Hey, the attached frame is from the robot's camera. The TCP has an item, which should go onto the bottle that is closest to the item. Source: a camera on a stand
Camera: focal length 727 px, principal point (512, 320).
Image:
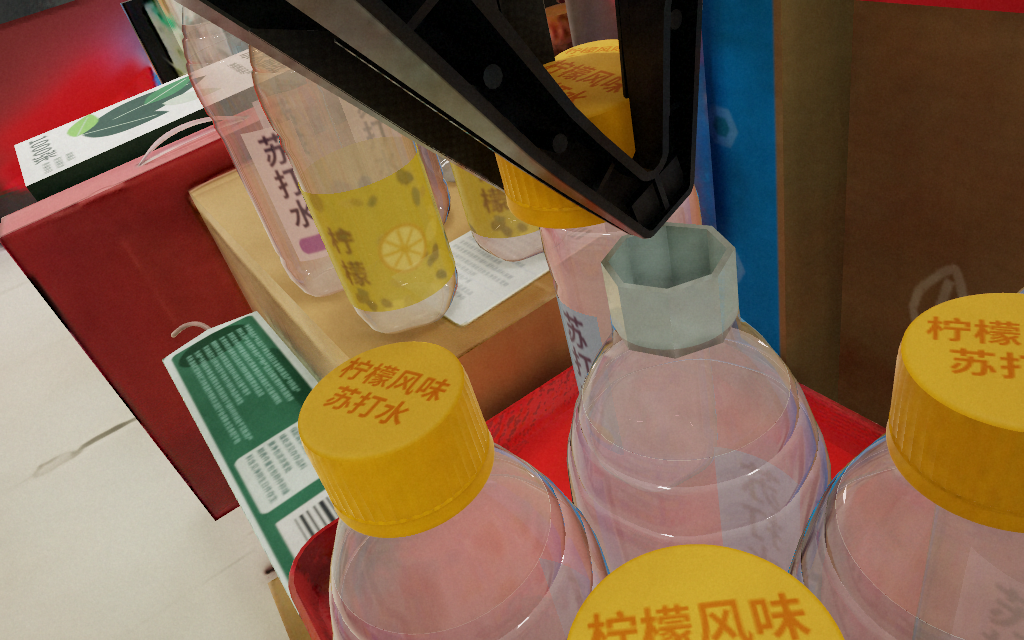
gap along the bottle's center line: 18.4 mm
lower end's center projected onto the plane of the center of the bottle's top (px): (604, 265)
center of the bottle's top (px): (666, 255)
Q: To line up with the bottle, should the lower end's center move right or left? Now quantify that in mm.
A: right, 12.3 mm
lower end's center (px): (589, 182)
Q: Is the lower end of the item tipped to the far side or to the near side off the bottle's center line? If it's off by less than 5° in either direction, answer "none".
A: none
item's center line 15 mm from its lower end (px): (572, 106)
